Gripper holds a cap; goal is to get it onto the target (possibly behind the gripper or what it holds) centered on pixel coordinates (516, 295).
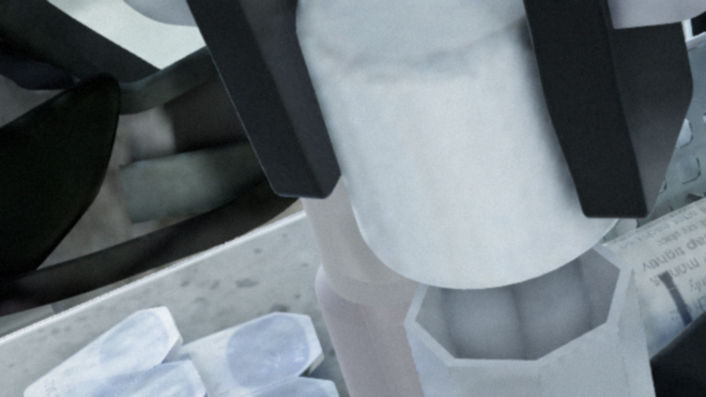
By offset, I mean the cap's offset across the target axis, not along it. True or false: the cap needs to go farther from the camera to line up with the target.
False

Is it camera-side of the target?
No.

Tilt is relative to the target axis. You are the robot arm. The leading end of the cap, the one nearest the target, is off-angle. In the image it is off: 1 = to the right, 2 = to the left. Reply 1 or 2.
1

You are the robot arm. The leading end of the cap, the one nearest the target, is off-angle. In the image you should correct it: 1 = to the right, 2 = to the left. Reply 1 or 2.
2

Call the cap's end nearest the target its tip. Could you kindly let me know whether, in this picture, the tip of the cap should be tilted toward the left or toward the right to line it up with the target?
The tip should be tilted toward the left.

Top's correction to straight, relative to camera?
8° away from the camera.

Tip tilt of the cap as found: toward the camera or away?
As found, the tip is tilted 8° away from the camera.

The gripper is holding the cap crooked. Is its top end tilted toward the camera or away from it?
toward
